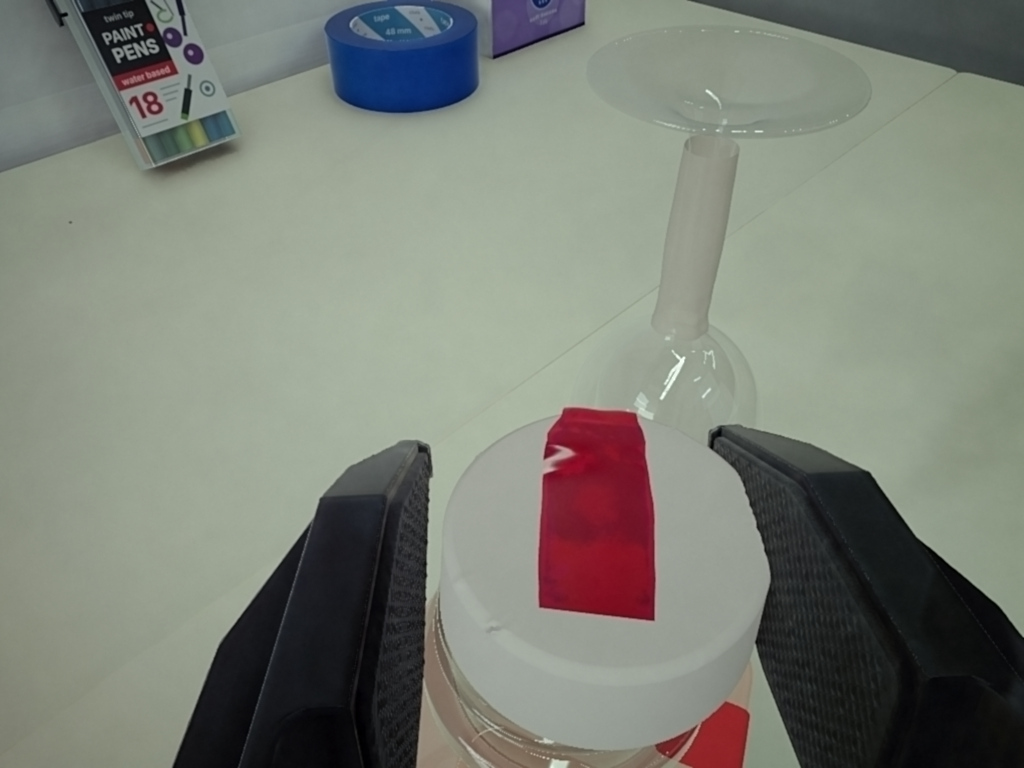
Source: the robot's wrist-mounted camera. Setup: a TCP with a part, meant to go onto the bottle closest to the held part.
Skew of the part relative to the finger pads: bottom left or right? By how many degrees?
1° left
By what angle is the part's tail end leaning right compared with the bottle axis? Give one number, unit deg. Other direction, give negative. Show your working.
Bottom at (596, 590)
10 mm back along its center line: (602, 545)
If it were straight, that would be at (602, 544)
The difference has a component of 0.1 px left
At about 8.42 px/mm, that's 0.1 / 8.42 = 0.0 mm
Its tail end leans asin(0.0 / 10) = 0° that way
So: 0
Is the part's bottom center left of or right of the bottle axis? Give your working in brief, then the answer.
Bottom at (596, 590), bottle at (570, 593)
Gap along the axis ≈ 1.9 mm
Pushed straight on, it lands at (595, 598)
Its miss has a component of 25.3 px right
Scale that way ≈ 7.71 px/mm
Offset = 25.3 / 7.71 = 3.3 mm
So: Right
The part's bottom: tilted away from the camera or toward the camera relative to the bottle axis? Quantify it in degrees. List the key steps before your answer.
If it were straight, the part would be seen about 33° from end-on
It's seen about 32° from end-on
Its tail end leans 33 - 32 = 1° toward the camera, so its bottom points away from the camera
So: 1° away
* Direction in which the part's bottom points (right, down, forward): [0.01, 0.72, 0.69]
